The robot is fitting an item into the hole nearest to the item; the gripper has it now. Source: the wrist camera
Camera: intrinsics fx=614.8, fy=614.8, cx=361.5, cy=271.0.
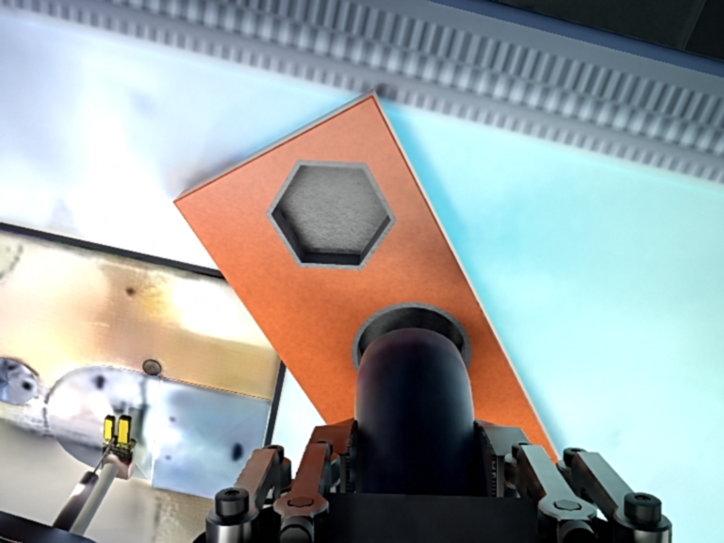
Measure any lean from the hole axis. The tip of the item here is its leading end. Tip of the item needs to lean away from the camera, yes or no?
Yes

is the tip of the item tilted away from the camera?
no

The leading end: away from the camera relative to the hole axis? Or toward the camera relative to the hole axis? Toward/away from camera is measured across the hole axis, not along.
Away

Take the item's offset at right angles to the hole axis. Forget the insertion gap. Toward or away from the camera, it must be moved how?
Toward the camera

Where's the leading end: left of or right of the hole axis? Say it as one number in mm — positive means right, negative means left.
0
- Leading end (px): [411, 364]
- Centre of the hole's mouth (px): [411, 354]
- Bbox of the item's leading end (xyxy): [361, 325, 461, 399]
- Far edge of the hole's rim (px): [413, 398]
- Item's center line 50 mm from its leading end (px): [416, 468]
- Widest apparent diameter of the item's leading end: 101 px
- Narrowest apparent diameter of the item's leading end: 74 px
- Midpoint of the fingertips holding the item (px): [413, 425]
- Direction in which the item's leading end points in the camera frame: [0.03, -0.57, 0.82]
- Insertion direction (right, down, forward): [0.04, -0.44, 0.90]
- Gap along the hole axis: 3 mm
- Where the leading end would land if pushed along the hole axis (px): [411, 360]
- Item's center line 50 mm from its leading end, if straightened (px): [415, 452]
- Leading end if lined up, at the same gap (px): [411, 358]
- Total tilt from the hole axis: 8.6°
